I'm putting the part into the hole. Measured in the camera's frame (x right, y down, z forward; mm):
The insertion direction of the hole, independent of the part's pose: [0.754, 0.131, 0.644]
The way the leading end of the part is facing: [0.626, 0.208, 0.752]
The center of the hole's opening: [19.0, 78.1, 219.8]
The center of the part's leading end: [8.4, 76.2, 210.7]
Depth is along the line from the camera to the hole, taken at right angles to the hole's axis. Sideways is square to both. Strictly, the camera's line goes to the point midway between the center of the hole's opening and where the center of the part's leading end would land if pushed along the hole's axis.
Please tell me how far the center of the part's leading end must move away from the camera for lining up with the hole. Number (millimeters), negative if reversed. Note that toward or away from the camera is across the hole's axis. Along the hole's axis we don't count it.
0.0

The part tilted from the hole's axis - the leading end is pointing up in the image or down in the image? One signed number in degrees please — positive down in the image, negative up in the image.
1

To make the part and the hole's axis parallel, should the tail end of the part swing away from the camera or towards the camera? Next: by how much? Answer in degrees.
Away, 11 degrees
